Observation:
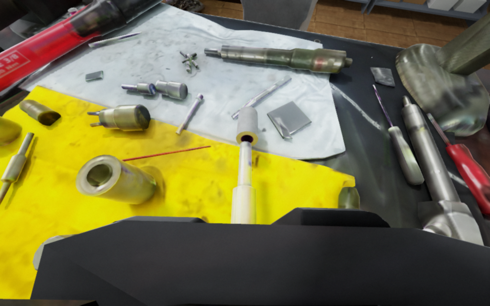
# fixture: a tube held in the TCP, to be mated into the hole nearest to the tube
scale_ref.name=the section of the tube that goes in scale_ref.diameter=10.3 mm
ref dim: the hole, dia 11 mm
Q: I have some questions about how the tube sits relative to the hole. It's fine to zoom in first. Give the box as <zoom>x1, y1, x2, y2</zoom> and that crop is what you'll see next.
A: <zoom>200, 90, 300, 190</zoom>
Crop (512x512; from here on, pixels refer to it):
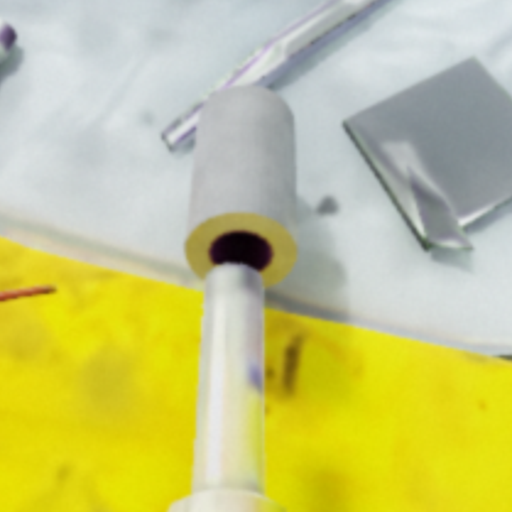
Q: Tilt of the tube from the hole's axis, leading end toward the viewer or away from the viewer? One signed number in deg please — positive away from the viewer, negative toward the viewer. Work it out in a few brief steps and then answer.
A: If it were straight, the tube would be seen about 47° from end-on
It's seen about 56° from end-on
Its tail end leans 56 - 47 = 9° away from the viewer, so its leading end points toward the viewer
Final answer: -9
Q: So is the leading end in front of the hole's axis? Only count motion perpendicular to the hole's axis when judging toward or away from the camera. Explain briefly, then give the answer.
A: Leading end at (233, 277), hole at (240, 253)
Gap along the axis ≈ 10.7 mm
Pushed straight in, it lands at (235, 234)
Its miss has a component of 19.5 px toward the viewer
Scale that way ≈ 3.94 px/mm
Offset = 19.5 / 3.94 = 4.9 mm
Final answer: Yes
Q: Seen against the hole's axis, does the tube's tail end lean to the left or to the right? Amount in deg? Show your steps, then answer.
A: Leading end at (233, 277)
30 mm back along its center line: (229, 441)
If it were straight, that would be at (226, 426)
The difference has a component of 3.4 px to the right
At about 6.69 px/mm, that's 3.4 / 6.69 = 0.5 mm
Its tail end leans asin(0.5 / 30) = 1° that way, so its leading end points to the left
Final answer: Right, 1°
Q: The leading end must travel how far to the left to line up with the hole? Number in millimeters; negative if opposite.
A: -1.1
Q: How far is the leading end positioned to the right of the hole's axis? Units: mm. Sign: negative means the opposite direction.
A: -1.1
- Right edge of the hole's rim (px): (271, 255)
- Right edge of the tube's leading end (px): (263, 278)
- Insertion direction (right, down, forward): [0.04, -0.77, 0.64]
